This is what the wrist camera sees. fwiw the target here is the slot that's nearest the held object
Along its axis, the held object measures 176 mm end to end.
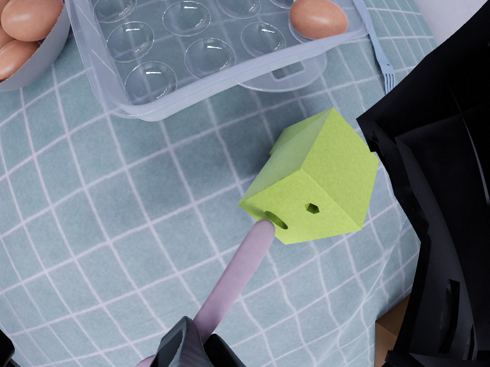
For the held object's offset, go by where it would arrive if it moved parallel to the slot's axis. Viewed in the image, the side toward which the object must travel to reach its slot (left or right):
Right
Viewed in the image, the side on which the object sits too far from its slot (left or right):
Left
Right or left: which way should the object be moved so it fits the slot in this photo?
right
